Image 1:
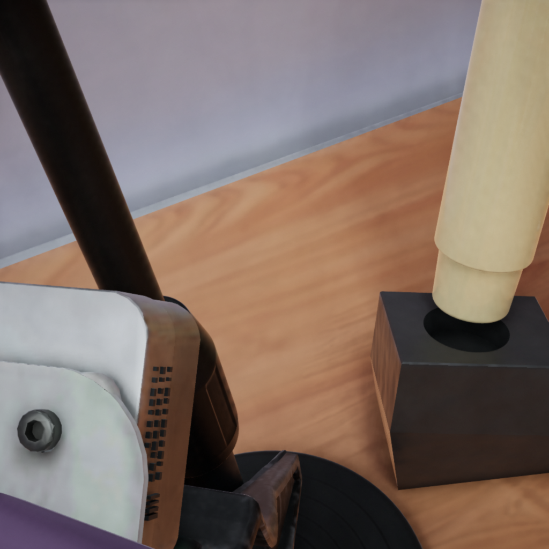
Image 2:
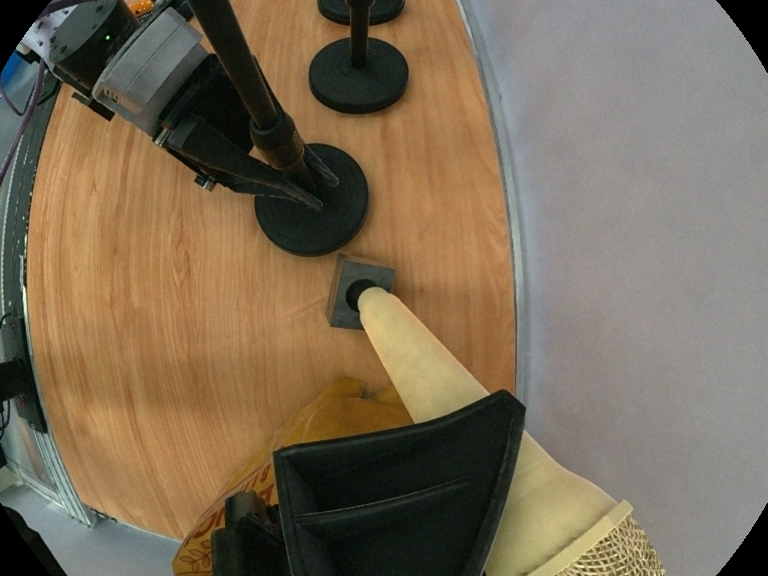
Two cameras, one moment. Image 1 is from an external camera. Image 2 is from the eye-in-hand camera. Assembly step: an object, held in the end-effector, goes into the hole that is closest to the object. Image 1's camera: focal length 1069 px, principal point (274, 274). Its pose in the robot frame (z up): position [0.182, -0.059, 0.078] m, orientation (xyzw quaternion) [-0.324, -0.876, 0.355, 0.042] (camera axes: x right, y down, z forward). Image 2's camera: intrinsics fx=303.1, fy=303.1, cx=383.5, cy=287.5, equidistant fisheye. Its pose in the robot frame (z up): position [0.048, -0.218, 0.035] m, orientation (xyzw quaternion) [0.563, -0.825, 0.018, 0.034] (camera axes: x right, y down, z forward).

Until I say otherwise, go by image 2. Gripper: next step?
Shift the object 7.1 mm left and 4.2 mm up in the image. Then slide it straight in.
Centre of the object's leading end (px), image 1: (469, 303)
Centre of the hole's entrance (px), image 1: (466, 328)
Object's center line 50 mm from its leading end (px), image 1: (503, 163)
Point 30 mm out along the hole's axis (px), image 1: (482, 245)
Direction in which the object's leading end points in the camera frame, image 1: [-0.11, 0.86, 0.50]
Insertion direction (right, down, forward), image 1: [-0.08, 0.87, 0.49]
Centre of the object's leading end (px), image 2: (373, 301)
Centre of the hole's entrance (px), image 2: (362, 295)
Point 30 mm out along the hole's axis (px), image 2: (374, 310)
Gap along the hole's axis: 4.3 mm
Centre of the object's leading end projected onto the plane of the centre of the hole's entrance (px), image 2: (371, 299)
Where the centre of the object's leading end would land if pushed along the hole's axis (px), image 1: (467, 315)

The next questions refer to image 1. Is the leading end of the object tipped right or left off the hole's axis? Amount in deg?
Left, 2.0°

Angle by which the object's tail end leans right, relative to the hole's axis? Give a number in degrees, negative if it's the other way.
2.0
